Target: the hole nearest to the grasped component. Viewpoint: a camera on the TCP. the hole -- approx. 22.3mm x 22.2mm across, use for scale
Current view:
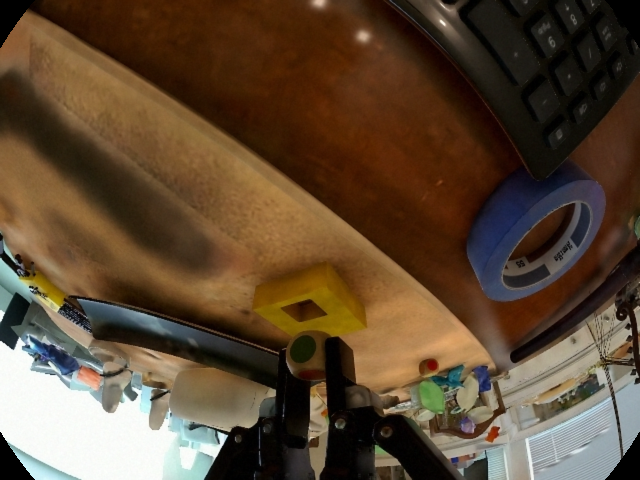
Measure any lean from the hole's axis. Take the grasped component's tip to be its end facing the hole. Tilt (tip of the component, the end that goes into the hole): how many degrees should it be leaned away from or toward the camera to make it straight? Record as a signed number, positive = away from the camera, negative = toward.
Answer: -4°
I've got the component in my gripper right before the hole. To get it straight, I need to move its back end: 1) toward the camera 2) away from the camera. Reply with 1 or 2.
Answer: 2
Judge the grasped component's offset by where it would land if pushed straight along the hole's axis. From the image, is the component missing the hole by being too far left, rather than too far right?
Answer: No
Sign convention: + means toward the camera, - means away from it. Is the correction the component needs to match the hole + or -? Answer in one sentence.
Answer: The correction is -.
